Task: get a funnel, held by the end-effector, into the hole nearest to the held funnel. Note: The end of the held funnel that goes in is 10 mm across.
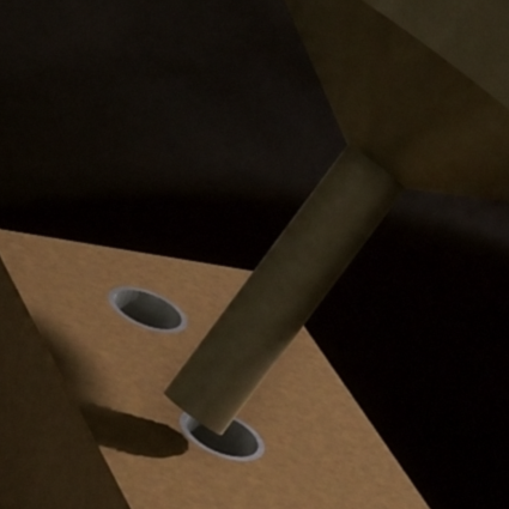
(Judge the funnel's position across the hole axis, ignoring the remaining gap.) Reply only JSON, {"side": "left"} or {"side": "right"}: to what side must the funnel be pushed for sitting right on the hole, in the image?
{"side": "right"}
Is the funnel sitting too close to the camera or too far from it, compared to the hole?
Too close
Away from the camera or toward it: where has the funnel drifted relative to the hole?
Toward it
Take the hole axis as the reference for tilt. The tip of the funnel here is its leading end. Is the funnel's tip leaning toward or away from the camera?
It's leaning toward the camera.
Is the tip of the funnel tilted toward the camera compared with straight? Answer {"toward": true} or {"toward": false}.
{"toward": true}
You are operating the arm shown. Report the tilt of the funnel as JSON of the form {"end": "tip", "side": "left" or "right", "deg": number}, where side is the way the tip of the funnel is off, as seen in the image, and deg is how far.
{"end": "tip", "side": "left", "deg": 13}
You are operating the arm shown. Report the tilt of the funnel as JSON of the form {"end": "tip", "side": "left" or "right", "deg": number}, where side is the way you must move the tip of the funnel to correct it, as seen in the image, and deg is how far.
{"end": "tip", "side": "right", "deg": 13}
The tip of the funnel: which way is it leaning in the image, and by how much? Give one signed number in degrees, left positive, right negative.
13°
